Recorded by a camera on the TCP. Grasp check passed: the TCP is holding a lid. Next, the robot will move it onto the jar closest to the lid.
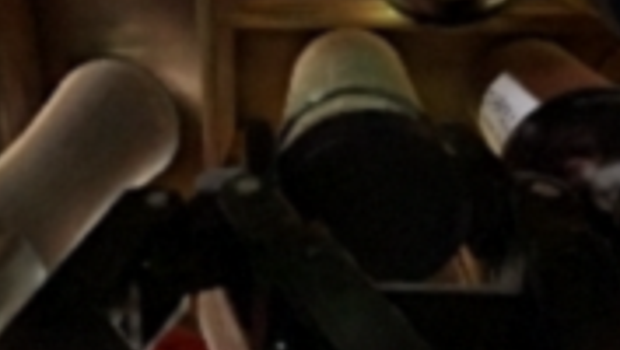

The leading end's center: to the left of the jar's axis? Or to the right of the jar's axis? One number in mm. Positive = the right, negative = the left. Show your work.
Leading end at [360, 195], jar at [357, 181]
Gap along the axis ≈ 8.1 mm
Pushed straight on, it lands at [359, 182]
Its miss has a component of 2.1 px to the right
Scale that way ≈ 3.74 px/mm
Offset = 2.1 / 3.74 = 0.6 mm
Answer: 0.6

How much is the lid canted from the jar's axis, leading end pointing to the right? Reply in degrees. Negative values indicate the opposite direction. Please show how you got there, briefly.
Leading end at [360, 195]
10 mm back along its center line: [369, 217]
If it were straight, that would be at [362, 213]
The difference has a component of 5.6 px to the right
At about 4.18 px/mm, that's 5.6 / 4.18 = 1.3 mm
Its tail end leans asin(1.3 / 10) = 7° that way, so its leading end points to the left
Answer: -7

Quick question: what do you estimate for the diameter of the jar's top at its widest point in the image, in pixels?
163

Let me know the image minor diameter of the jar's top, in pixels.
143

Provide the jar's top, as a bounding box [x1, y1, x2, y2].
[278, 106, 441, 249]

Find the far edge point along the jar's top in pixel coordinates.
[364, 250]

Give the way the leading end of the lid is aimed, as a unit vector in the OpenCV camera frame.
[0.01, -0.46, 0.89]

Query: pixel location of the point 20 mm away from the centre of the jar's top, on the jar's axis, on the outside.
[360, 216]
